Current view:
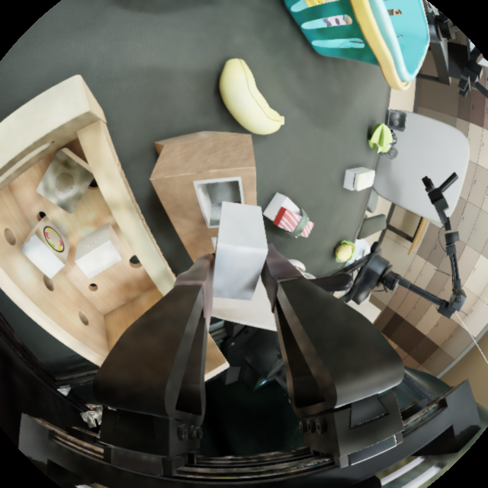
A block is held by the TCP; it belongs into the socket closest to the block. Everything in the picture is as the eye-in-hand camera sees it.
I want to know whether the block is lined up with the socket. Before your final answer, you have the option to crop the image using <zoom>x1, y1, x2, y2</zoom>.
<zoom>160, 160, 330, 330</zoom>
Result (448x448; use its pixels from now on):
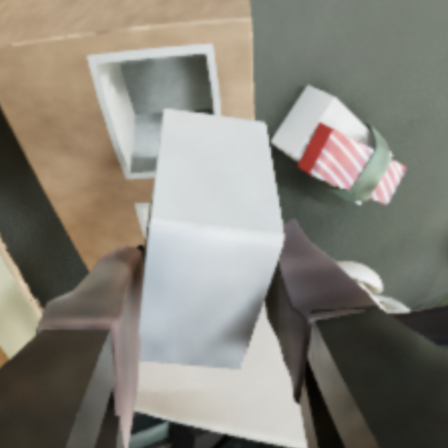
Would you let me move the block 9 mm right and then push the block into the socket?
No. That move goes the wrong way. Tilt the block's tail end 17 degrees away from the camera, pivoting on its leading end. Roll it 14 degrees counterclockwise, as seen from its tail end. Move the block 9 mm left. Then slide it straight in.
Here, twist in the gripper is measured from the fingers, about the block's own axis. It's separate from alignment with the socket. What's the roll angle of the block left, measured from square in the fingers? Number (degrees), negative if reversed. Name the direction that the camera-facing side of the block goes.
-10
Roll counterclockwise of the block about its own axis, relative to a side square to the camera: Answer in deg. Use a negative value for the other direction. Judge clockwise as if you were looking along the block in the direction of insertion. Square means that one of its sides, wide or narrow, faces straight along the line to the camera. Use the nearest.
-8
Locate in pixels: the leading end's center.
x=201, y=183
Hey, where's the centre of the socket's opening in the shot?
x=163, y=120
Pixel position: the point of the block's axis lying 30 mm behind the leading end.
x=200, y=280
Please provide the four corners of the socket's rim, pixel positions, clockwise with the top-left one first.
x=94, y=64, x=208, y=53, x=219, y=166, x=128, y=173
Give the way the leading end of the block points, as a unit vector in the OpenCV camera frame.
[-0.02, -0.65, 0.76]
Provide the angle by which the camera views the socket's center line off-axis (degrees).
47 degrees
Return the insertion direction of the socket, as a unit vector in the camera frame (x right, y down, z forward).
[-0.04, -0.84, 0.53]
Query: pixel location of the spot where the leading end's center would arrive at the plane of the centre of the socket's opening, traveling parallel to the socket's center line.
x=200, y=120
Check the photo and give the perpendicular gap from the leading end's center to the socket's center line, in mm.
9 mm
